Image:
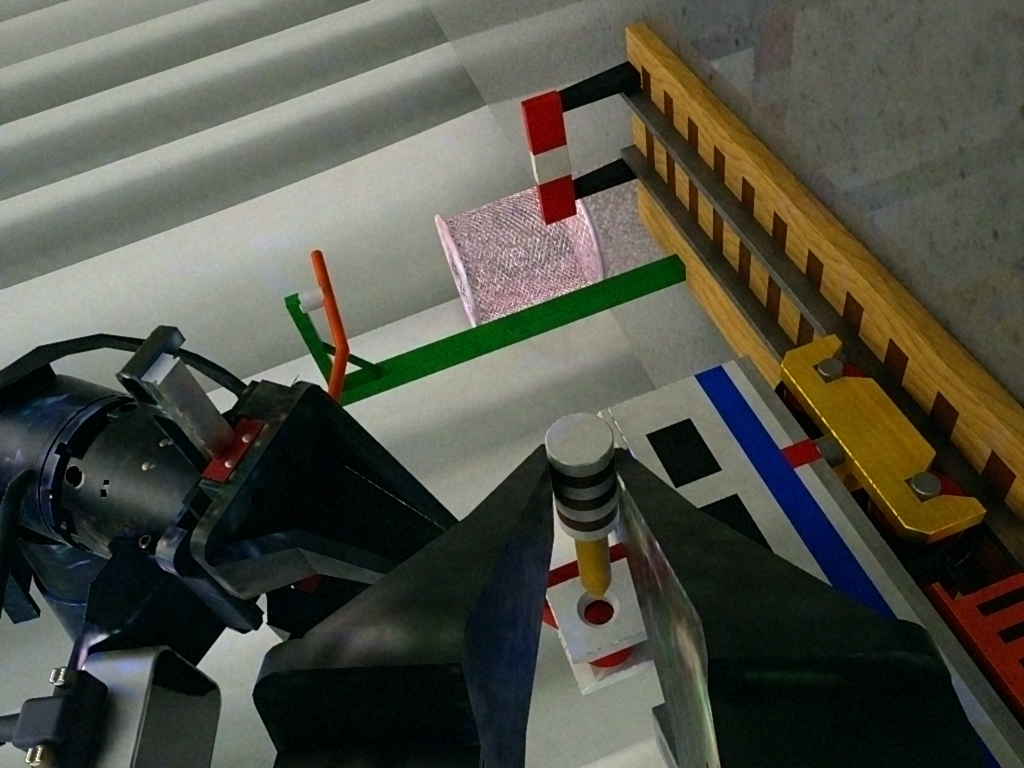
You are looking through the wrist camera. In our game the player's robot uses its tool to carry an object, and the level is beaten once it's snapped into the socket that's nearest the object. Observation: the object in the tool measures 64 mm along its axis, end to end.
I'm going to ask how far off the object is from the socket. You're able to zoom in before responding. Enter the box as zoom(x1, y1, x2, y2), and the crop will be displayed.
zoom(530, 530, 690, 690)
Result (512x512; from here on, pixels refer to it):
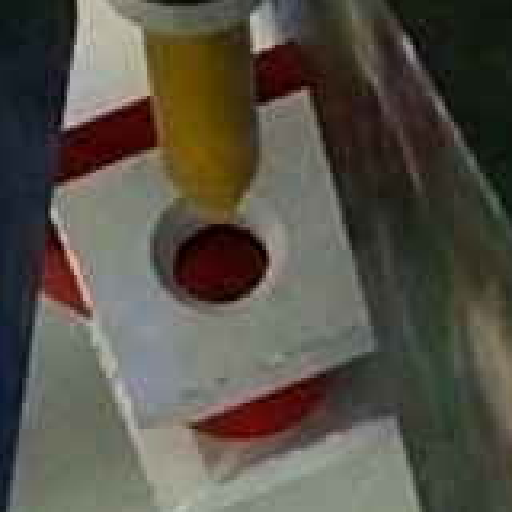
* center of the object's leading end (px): (217, 204)
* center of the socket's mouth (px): (216, 249)
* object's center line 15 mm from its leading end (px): (205, 106)
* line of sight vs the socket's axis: 25.3°
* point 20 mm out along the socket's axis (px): (198, 139)
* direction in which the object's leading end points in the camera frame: [0.13, 0.68, 0.72]
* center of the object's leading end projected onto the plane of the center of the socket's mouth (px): (229, 277)
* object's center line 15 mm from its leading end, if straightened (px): (202, 116)
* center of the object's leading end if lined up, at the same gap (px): (204, 175)
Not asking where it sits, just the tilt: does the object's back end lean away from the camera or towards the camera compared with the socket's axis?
away
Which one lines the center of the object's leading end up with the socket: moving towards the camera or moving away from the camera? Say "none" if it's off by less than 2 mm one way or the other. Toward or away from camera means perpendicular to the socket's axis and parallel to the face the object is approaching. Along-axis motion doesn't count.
away
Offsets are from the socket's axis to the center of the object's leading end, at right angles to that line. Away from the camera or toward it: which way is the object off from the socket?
toward
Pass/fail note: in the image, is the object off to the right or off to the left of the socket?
Off to the right
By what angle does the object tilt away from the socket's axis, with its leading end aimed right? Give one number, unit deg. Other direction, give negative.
-1.2
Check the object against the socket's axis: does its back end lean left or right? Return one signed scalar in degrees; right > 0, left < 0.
1.2
